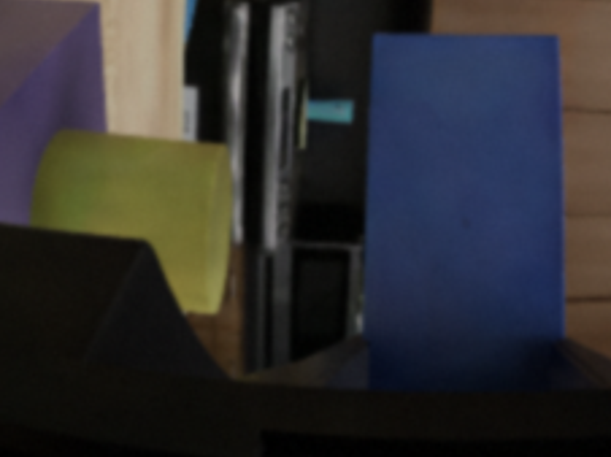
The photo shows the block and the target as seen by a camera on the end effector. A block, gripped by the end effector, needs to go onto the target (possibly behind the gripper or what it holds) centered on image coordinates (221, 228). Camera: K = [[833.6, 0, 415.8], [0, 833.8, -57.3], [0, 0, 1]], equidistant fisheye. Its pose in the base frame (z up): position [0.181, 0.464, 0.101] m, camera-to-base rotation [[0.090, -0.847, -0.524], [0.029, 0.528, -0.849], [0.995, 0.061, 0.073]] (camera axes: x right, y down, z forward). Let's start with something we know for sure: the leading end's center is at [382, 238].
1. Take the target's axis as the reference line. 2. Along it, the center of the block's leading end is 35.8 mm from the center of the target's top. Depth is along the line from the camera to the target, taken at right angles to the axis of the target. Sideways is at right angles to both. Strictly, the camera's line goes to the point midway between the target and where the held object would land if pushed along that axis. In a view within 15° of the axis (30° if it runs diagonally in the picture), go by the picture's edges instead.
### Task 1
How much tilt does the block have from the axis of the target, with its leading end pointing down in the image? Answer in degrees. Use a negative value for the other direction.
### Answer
+1
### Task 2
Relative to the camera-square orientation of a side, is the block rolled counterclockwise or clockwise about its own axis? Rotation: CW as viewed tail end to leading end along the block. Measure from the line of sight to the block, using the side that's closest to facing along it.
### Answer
Clockwise
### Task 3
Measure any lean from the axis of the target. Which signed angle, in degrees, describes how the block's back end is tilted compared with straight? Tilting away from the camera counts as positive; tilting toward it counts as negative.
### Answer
-8°
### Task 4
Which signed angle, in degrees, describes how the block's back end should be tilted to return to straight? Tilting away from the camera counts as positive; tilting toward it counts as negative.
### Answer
+8°
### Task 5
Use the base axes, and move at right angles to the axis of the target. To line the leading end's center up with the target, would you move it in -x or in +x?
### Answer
+x
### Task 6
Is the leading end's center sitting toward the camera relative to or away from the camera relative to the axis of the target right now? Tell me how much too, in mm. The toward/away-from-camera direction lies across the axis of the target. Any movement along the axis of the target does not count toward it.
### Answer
Unclear from this view: probably between 11.0 mm toward and 7.0 mm away. A closer look or another angle would help.
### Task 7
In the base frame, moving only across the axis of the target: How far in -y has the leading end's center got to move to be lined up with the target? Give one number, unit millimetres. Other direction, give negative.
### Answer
-2.9
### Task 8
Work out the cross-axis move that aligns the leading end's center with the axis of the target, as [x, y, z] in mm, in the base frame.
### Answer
[3.6, 2.9, 0.0]
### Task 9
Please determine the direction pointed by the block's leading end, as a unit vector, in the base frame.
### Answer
[-0.12, -0.07, -0.99]
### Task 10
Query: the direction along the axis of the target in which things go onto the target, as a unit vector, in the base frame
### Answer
[0.00, 0.00, -1.00]
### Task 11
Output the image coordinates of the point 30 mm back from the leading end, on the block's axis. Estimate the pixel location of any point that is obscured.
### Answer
[515, 239]
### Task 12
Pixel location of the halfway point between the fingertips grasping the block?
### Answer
[455, 351]
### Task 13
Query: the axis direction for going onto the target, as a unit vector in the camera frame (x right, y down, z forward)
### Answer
[-1.00, -0.06, -0.07]
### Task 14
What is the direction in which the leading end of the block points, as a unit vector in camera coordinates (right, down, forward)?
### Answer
[-1.00, 0.00, 0.05]
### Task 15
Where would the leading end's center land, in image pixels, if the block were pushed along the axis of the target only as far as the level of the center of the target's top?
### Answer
[223, 228]
